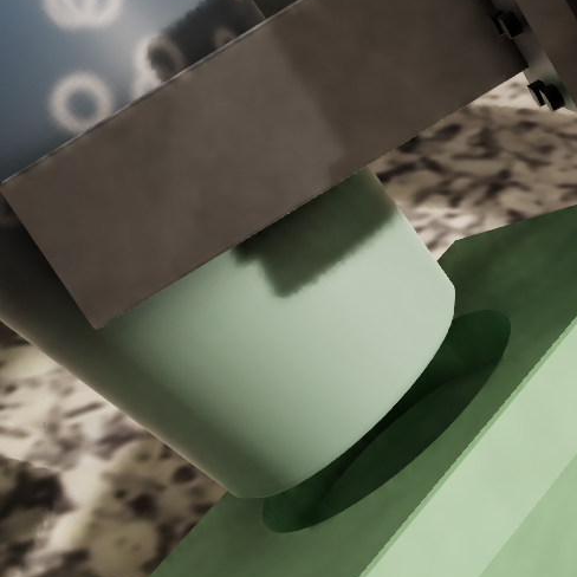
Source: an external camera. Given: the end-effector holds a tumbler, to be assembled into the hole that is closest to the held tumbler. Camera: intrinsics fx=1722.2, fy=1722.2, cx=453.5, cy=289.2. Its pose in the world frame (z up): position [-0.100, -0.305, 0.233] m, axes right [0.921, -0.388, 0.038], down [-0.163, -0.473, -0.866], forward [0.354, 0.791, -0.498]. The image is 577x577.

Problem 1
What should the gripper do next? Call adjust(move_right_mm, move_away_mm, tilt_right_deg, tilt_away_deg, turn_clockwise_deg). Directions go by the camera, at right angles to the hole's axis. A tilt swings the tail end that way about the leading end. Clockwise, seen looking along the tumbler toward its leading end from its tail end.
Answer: adjust(2.0, -2.8, 3, 0, 0)
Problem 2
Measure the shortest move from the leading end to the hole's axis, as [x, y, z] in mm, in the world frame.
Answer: [1.3, -2.4, 2.1]
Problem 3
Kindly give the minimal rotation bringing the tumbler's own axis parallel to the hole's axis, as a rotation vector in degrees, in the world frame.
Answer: [0, 2, -1]
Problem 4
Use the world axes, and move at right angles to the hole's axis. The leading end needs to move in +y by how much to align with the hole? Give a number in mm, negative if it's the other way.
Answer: -2.4
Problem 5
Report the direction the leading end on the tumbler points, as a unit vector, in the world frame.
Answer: [0.58, -0.37, -0.72]
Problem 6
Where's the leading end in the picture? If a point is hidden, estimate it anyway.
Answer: x=348, y=392
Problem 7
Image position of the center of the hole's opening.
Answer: x=384, y=417
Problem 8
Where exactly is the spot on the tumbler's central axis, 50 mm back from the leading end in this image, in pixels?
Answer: x=152, y=191
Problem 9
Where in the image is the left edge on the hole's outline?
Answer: x=263, y=523
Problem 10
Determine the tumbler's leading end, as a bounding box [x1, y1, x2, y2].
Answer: [238, 289, 459, 504]
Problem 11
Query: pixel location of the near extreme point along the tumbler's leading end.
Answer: x=377, y=426
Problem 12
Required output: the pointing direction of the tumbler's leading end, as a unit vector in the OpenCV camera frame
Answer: [0.65, 0.71, 0.28]
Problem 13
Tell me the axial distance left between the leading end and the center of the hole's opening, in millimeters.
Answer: 7.1 mm
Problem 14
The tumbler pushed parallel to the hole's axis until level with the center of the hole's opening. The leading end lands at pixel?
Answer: x=373, y=421
